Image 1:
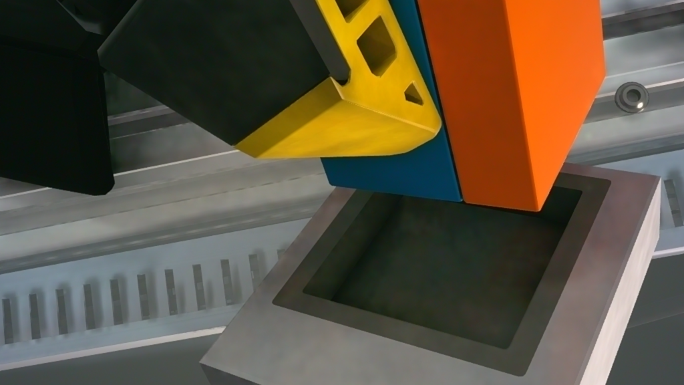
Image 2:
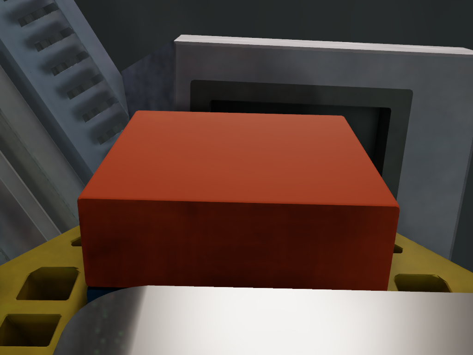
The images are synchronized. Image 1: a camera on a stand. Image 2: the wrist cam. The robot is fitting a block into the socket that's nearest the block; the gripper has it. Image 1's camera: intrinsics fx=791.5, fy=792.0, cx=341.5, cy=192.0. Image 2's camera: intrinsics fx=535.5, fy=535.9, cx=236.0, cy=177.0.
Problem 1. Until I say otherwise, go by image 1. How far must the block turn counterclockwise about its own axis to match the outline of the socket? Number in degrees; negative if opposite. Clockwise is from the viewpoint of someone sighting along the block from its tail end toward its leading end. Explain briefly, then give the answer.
Across its leading end, its midline runs from (376, 123) to (576, 138)
Matched to the socket, that would run from (377, 122) to (576, 139)
So it's rolled about 1° counterclockwise
=> -1
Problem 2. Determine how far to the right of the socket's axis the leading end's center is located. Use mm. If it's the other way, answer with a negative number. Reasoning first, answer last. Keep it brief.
Leading end at (469, 130), socket at (444, 240)
Gap along the axis ≈ 23.2 mm
Pushed straight in, it lands at (480, 198)
Its miss has a component of 42.7 px right
Scale that way ≈ 3.73 px/mm
Offset = 42.7 / 3.73 = 11.4 mm
=> 11.4
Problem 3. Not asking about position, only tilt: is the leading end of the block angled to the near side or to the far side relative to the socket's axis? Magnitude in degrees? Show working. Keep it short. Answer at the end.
If it were straight, the block would be seen about 55° from end-on
It's seen about 56° from end-on
Its tail end leans 56 - 55 = 1° to the far side, so its leading end points to the near side
=> 1° to the near side
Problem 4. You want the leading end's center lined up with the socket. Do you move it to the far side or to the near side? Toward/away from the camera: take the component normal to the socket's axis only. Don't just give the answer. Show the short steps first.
Image 1: leading end at (469, 130), socket at (444, 240)
Image 2: leading end at (237, 206), socket at (293, 188)
Let g be the gap along the axis, d the offset away from image 1's camera, and s the offset to the right in image 1
s ≈ 11.4 mm
In image 1 it looks 26.7 mm out along the axis: 0.73 g + 0.68 d - 0.03 s = 26.7
In image 2 it looks -16.7 mm across the axis (right is positive): -0.98 d - 0.2 s = -16.7
Solving: g = 23.3 mm, d = 14.7 mm
=> near side
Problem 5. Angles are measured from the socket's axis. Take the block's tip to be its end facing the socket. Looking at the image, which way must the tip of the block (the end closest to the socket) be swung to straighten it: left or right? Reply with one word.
left
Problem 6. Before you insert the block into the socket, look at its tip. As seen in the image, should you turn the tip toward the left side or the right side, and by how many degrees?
The left side, 3 degrees
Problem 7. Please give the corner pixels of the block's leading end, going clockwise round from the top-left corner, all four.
(418, 69), (607, 75), (540, 213), (328, 186)
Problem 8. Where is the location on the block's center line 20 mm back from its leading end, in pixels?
(455, 64)
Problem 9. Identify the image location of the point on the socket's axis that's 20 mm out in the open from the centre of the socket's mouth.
(432, 183)
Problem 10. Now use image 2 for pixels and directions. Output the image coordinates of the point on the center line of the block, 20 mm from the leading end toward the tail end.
(236, 240)
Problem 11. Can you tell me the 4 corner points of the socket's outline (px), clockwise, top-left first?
(209, 99), (391, 107), (368, 268), (205, 261)
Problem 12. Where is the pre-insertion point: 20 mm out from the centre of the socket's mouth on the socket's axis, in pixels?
(299, 213)
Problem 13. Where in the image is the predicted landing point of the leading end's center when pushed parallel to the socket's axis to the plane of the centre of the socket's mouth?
(237, 178)
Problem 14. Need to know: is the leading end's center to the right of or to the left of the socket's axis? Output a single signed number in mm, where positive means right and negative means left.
-17.7
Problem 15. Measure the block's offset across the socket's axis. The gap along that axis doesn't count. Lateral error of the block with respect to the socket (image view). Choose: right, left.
Left
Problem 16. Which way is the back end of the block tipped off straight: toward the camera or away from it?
The back end is tipped away from the camera.
